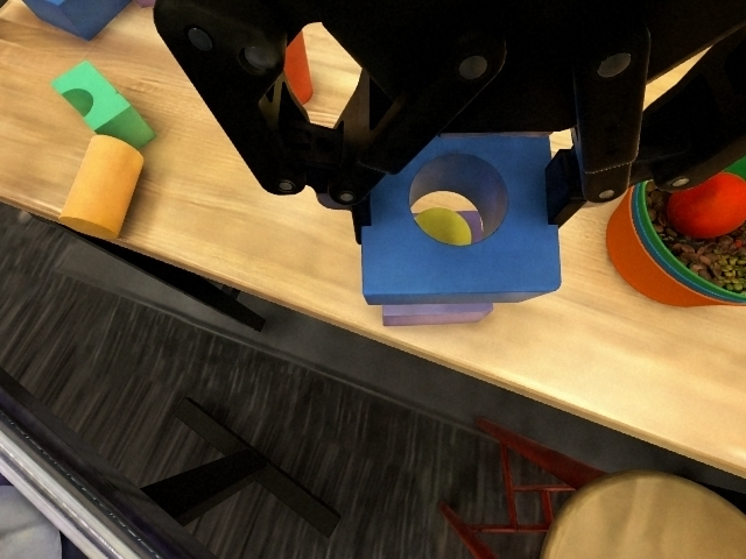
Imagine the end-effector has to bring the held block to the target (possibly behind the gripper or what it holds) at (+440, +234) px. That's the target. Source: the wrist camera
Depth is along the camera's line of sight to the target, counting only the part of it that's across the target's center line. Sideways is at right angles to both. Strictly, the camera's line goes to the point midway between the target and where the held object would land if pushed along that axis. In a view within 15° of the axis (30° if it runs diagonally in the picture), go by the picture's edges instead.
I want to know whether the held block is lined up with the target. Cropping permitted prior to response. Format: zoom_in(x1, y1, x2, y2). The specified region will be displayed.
zoom_in(290, 80, 580, 370)
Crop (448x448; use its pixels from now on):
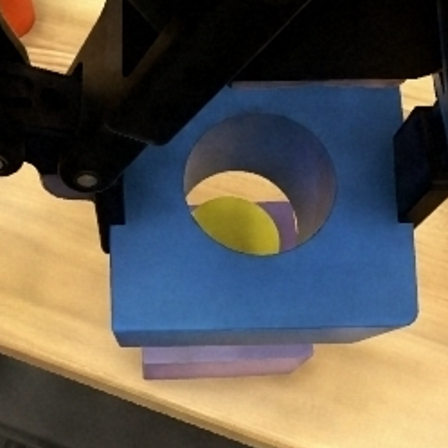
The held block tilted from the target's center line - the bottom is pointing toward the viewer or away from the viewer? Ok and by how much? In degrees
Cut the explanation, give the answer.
Away, 9°
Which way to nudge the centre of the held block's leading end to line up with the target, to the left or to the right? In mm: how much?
0 mm
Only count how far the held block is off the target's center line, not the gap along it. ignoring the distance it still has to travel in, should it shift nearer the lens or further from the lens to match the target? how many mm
further from the lens, 16 mm
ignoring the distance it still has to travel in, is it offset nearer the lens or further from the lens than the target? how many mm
nearer the lens, 16 mm
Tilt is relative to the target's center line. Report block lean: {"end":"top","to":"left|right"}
{"end":"top","to":"right"}
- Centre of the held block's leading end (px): (235, 227)
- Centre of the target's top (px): (231, 238)
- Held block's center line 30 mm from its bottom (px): (253, 193)
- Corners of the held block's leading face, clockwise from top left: (115, 120), (345, 113), (365, 343), (118, 347)
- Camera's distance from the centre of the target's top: 22.4 cm
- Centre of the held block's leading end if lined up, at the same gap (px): (249, 187)
